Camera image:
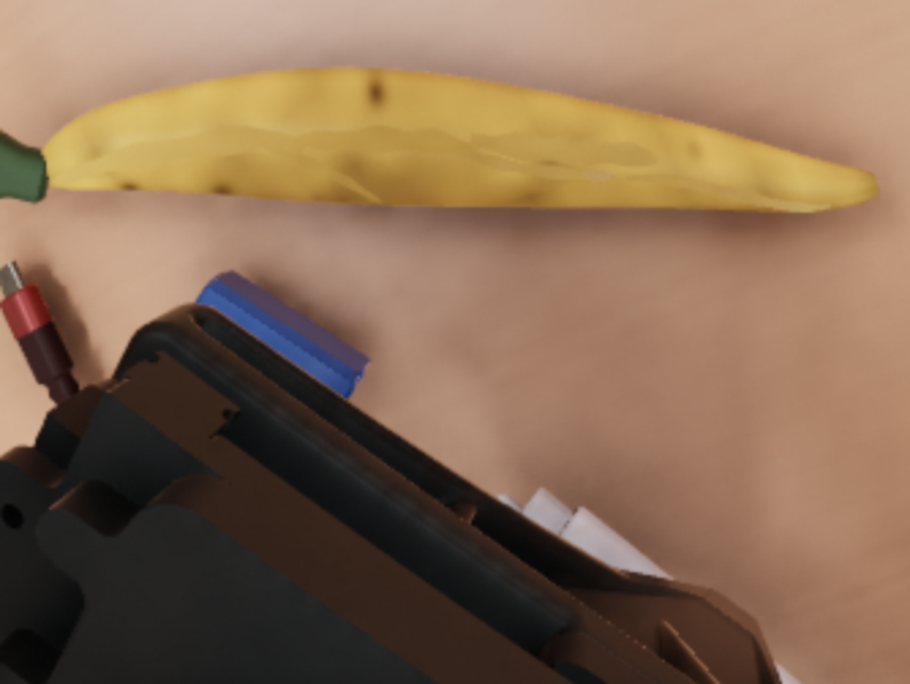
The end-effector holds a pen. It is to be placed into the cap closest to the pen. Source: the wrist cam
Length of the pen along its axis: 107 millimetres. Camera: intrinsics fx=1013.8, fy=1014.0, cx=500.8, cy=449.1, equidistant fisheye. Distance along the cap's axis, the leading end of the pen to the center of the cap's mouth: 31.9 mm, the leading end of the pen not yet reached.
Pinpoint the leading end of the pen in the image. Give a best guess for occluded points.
(493, 497)

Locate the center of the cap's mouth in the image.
(344, 400)

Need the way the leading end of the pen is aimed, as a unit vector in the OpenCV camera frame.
[-0.78, -0.63, 0.04]

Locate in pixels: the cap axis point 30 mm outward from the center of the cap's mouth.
(482, 491)

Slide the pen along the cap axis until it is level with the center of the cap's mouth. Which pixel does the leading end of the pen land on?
(344, 398)

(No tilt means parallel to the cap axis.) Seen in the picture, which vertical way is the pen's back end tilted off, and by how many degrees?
Down, 6°

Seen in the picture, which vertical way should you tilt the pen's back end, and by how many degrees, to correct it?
Up, 6°

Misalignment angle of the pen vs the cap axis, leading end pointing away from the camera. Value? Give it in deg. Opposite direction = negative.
8
